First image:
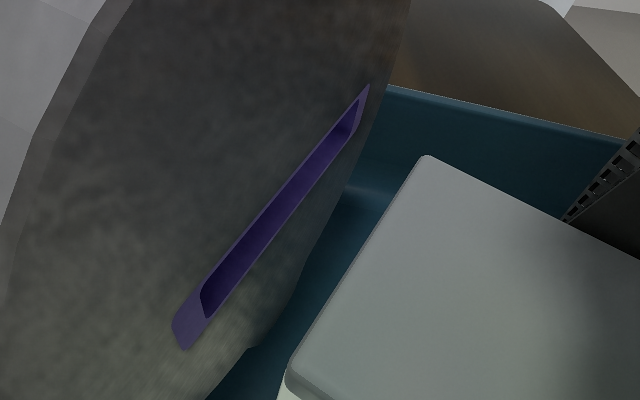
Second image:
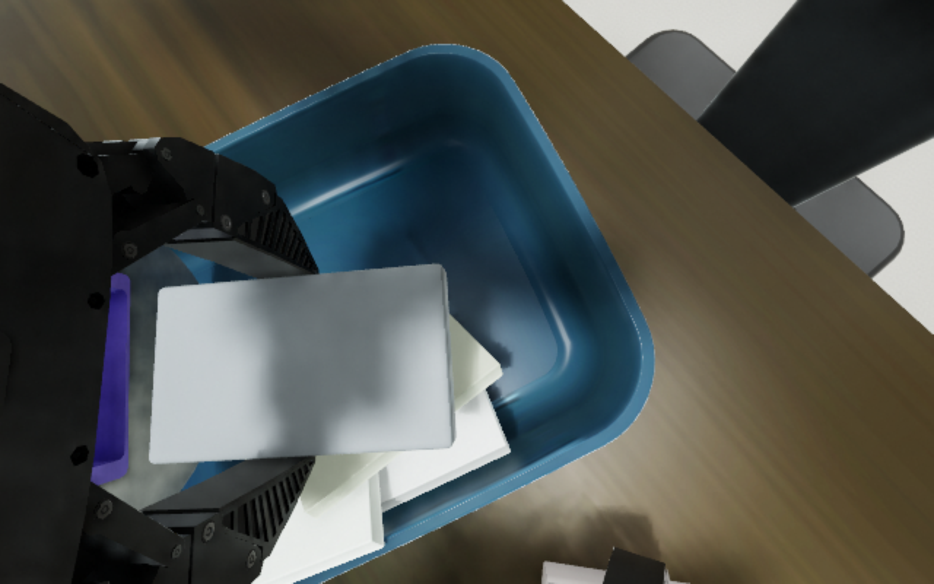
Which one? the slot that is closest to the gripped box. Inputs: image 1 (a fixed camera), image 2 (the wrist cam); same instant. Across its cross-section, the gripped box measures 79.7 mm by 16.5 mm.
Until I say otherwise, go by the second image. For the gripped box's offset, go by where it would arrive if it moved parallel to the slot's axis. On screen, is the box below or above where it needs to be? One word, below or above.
below
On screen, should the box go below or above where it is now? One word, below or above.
above
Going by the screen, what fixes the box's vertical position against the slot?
Bring it higher
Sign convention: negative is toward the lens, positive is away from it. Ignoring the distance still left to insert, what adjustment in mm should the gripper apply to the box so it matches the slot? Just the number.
-5.0
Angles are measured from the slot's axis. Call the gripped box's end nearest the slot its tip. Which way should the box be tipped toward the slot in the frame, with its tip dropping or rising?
dropping
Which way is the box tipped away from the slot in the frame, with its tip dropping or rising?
rising
